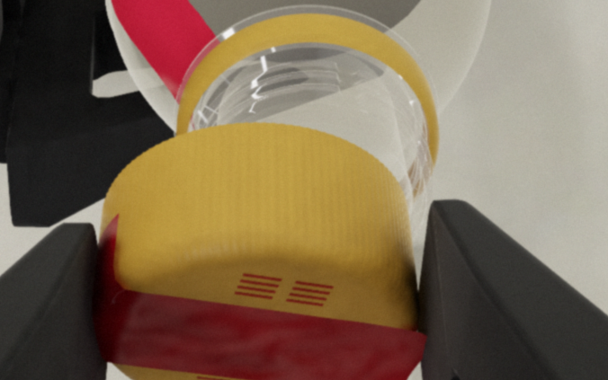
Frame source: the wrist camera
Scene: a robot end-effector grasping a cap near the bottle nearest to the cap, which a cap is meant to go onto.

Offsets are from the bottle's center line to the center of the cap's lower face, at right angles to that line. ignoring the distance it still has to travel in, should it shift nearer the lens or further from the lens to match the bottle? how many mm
further from the lens, 4.3 mm
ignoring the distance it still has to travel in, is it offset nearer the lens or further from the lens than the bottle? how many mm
nearer the lens, 4.3 mm
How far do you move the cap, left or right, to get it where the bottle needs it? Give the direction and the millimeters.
5.7 mm right
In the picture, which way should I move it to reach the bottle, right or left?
right
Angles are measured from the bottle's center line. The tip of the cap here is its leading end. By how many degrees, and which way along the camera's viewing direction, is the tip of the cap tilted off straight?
14° toward the camera
